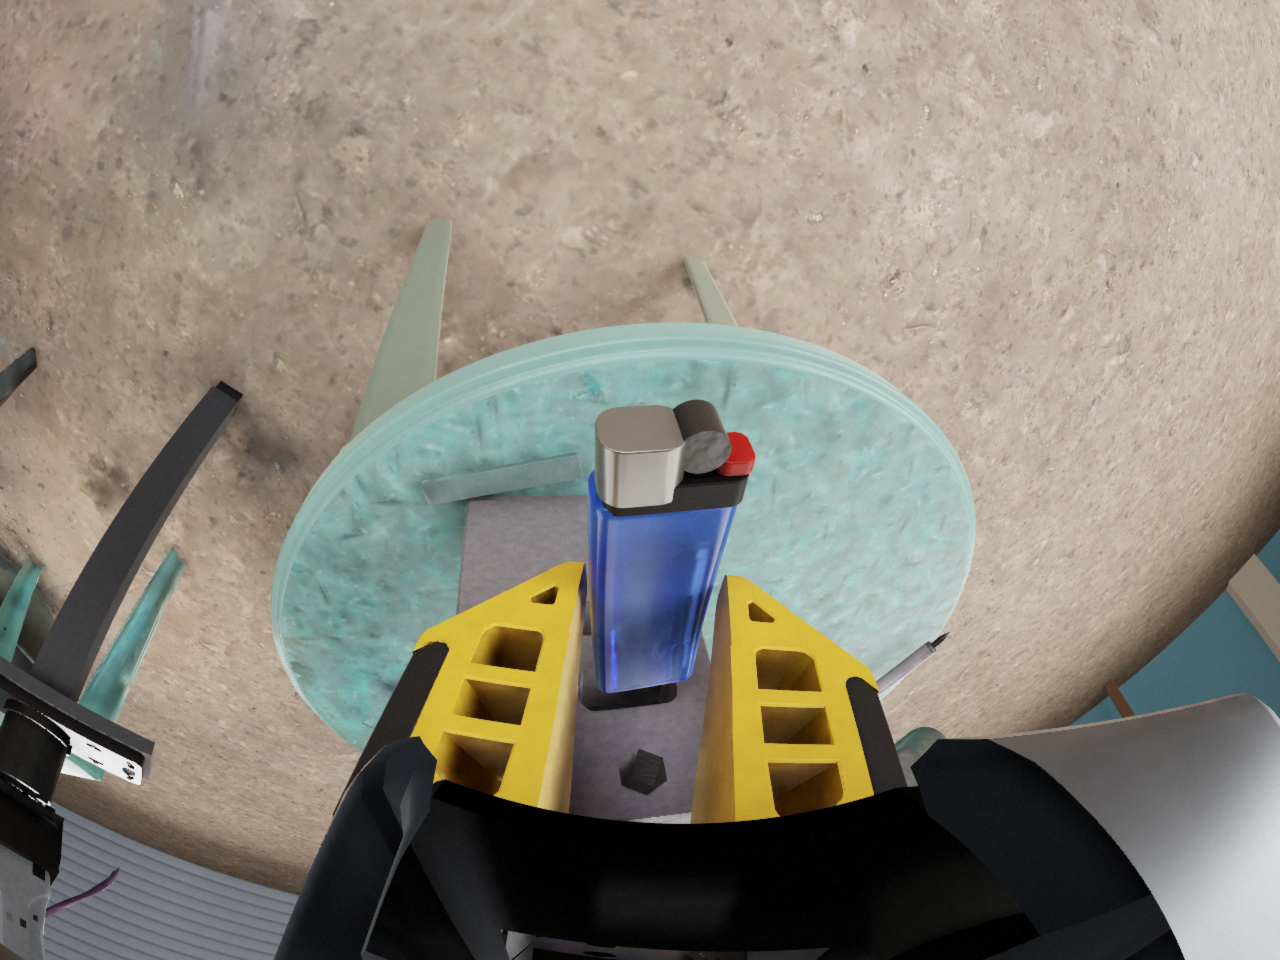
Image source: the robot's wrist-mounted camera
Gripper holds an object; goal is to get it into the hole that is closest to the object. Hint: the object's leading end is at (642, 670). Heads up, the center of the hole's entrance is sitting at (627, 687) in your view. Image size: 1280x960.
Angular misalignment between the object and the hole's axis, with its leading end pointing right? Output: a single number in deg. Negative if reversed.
1

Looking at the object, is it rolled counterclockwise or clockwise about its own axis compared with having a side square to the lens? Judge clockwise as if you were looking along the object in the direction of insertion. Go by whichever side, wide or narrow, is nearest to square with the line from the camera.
Counterclockwise

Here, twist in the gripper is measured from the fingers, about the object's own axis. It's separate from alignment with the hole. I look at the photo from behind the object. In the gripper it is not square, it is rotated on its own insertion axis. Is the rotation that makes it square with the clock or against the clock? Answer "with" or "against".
with

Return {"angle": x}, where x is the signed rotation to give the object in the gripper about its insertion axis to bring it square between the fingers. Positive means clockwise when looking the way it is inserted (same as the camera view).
{"angle": 14}

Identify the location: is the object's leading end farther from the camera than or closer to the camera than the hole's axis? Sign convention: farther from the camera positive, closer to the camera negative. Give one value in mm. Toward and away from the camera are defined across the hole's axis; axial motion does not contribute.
-3.3

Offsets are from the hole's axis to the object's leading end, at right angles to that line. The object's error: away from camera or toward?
Toward the camera.

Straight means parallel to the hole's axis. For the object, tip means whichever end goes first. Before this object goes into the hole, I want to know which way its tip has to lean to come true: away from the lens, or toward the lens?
Toward the lens

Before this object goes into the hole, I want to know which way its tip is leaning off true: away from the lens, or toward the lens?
Away from the lens

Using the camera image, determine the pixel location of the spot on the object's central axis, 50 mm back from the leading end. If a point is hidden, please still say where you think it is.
(661, 549)

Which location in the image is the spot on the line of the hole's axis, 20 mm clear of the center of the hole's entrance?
(634, 646)

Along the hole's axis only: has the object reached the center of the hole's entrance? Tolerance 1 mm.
No

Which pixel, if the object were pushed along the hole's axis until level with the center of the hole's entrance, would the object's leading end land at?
(637, 699)
